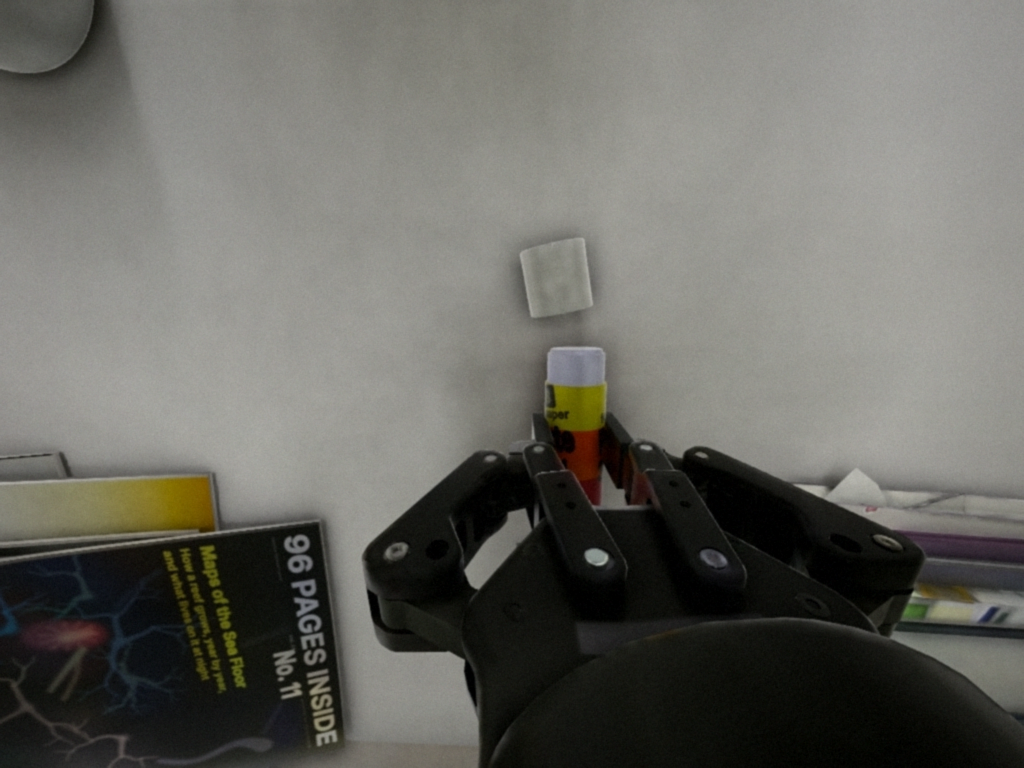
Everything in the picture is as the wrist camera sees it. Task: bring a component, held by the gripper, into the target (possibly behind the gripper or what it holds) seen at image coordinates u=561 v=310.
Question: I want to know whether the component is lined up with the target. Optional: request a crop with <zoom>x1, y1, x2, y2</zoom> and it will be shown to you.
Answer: <zoom>470, 220, 730, 480</zoom>
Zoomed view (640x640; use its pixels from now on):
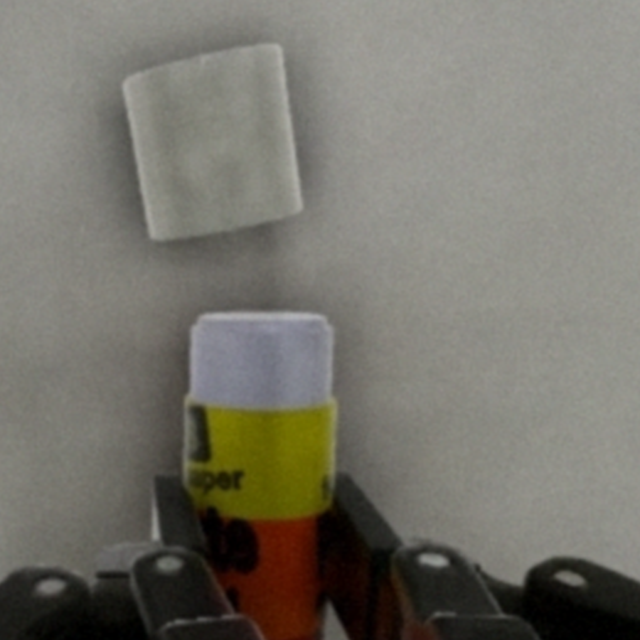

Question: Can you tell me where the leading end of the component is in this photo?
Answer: (261, 315)

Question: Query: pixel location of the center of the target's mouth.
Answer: (225, 223)

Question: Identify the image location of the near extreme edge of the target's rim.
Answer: (225, 230)

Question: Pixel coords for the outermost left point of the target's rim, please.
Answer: (155, 236)

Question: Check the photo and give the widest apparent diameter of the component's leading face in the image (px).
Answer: 129

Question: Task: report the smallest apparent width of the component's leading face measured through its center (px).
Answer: 10

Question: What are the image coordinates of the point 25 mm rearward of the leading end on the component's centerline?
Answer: (258, 442)

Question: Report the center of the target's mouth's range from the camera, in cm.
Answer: 15.9 cm

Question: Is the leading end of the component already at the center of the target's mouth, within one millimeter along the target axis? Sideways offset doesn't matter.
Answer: no

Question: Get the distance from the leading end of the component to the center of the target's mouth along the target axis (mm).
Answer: 18.2

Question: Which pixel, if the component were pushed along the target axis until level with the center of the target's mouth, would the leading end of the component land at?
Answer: (247, 221)

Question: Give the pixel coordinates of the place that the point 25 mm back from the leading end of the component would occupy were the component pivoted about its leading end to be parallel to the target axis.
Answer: (279, 436)

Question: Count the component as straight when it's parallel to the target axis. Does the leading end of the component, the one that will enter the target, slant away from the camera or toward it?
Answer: away

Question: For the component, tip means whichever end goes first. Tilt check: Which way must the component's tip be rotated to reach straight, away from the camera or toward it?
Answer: The tip must be rotated 7° toward the camera.

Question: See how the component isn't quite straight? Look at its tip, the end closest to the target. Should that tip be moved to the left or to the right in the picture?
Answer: Left

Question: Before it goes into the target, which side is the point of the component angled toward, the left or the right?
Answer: It's angled toward the right.

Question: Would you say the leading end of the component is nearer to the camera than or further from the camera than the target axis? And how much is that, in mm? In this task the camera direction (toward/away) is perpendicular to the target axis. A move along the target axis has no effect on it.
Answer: Unclear from this view: somewhere between 19.0 mm nearer and 2.0 mm further. A closer look or another angle would help.
